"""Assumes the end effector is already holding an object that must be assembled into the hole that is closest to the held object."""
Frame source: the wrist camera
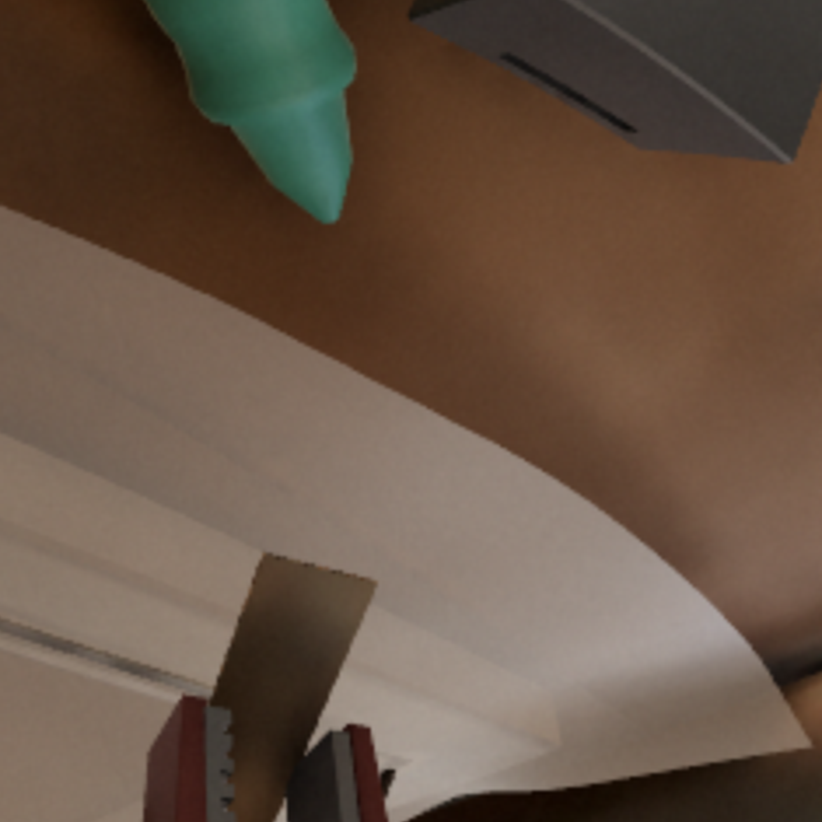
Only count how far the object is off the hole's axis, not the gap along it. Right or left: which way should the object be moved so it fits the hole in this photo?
right
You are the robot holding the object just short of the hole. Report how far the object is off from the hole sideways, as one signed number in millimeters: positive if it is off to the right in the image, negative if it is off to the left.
-6.7 mm
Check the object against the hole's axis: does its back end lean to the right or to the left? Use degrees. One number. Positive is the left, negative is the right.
0
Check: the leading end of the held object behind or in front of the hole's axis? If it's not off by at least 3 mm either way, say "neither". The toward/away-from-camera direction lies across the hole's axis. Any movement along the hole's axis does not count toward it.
behind
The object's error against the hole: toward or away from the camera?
Away
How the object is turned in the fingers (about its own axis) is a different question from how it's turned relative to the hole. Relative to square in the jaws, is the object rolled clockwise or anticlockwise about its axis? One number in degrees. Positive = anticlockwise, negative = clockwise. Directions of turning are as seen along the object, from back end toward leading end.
1
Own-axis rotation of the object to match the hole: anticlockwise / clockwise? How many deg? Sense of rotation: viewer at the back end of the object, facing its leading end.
clockwise, 3°
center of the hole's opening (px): [570, 93]
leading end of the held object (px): [321, 567]
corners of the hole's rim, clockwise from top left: [496, 55], [509, 53], [638, 131], [624, 131]
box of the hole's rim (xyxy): [496, 53, 638, 131]
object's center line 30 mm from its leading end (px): [255, 736]
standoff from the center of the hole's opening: 72.2 mm
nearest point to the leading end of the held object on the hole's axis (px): [358, 607]
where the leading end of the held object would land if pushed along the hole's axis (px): [512, 91]
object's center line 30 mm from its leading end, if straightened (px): [257, 735]
